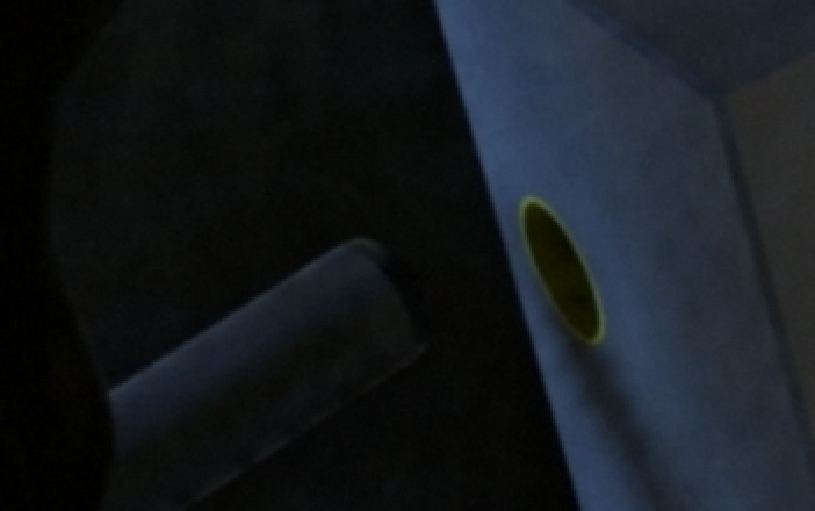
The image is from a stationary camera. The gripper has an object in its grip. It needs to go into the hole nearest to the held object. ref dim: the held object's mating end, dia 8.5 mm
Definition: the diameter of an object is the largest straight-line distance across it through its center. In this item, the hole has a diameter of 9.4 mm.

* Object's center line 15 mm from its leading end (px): (230, 397)
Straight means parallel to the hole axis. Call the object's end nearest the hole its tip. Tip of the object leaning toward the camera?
No
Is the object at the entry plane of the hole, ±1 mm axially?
No
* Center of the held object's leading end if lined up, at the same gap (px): (450, 324)
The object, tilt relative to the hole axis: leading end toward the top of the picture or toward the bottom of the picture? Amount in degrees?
Up, 7 deg
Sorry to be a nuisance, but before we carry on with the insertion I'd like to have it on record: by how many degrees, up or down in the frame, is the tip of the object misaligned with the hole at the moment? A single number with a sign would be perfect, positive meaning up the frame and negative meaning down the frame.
+7°
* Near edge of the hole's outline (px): (582, 261)
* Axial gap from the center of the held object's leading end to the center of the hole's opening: 8.0 mm
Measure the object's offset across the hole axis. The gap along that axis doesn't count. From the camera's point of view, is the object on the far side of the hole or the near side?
The far side
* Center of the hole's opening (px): (561, 270)
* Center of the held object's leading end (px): (415, 278)
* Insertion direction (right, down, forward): [0.86, -0.42, 0.31]
